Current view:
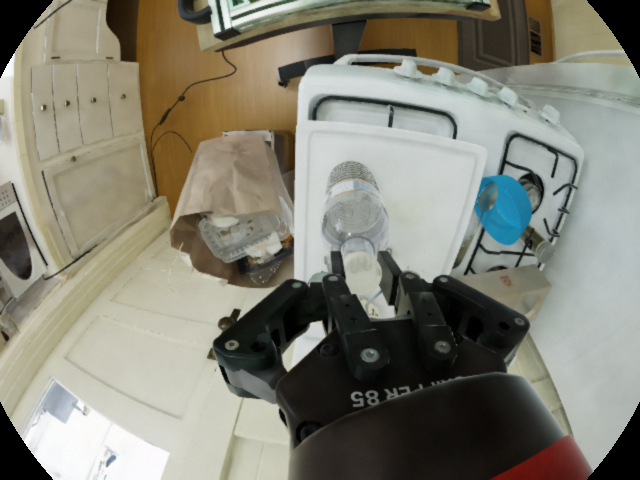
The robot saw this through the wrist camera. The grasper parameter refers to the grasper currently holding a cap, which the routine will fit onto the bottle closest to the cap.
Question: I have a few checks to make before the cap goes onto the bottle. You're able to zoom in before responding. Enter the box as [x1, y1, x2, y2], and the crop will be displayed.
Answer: [310, 220, 410, 320]
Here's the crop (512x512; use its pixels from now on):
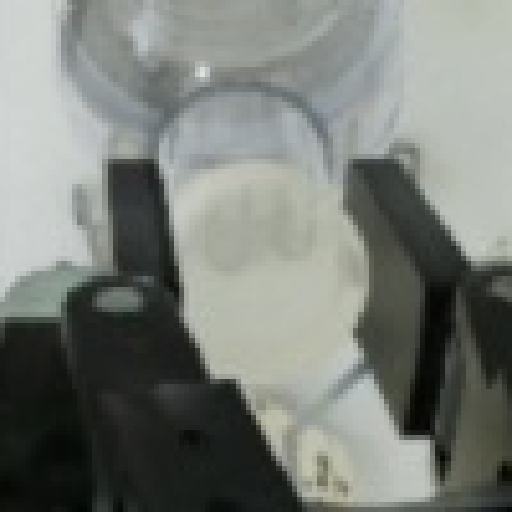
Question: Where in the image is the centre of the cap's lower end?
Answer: [250, 261]
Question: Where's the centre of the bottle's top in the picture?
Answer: [242, 206]
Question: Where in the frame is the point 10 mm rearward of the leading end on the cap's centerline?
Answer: [263, 279]
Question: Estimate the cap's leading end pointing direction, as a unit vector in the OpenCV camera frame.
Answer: [-0.01, -0.11, 0.99]
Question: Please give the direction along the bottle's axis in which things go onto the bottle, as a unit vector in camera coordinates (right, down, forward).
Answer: [0.09, -0.51, 0.86]
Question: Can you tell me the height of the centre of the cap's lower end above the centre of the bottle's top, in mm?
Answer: 12.4 mm
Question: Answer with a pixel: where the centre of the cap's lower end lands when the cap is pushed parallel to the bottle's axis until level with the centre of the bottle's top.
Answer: [246, 207]
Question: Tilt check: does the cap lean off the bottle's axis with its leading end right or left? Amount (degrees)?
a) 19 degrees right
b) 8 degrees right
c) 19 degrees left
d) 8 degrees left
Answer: d
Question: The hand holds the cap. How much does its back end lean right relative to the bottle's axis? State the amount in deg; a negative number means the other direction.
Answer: +8
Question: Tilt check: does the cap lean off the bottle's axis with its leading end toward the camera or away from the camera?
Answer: Away
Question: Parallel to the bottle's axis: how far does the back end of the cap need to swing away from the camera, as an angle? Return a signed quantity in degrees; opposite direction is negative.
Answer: +24
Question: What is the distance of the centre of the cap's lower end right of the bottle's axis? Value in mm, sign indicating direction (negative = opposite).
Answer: +0.6
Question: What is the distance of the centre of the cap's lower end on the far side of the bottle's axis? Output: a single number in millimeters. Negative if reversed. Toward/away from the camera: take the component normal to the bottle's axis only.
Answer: +0.3
